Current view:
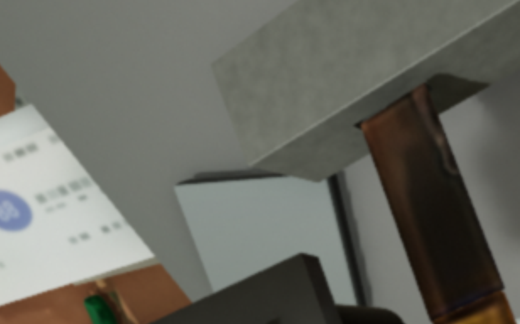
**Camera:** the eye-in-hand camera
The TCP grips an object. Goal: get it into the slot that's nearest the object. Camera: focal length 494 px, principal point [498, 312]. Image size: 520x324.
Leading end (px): [392, 104]
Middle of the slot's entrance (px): [392, 107]
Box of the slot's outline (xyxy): [352, 82, 433, 130]
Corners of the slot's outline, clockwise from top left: [352, 125], [425, 82], [433, 89], [363, 130]
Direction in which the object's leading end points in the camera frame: [-0.35, -0.92, 0.16]
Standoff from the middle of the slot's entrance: 5.7 mm
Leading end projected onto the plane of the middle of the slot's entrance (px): [385, 86]

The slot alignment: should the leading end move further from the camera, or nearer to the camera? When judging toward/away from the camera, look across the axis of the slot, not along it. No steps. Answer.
Further

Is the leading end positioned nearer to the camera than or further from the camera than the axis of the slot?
Nearer

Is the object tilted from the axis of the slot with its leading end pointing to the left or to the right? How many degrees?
Right, 0.5°

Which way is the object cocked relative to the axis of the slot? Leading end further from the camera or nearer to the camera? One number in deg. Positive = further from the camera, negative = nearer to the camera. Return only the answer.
7.3
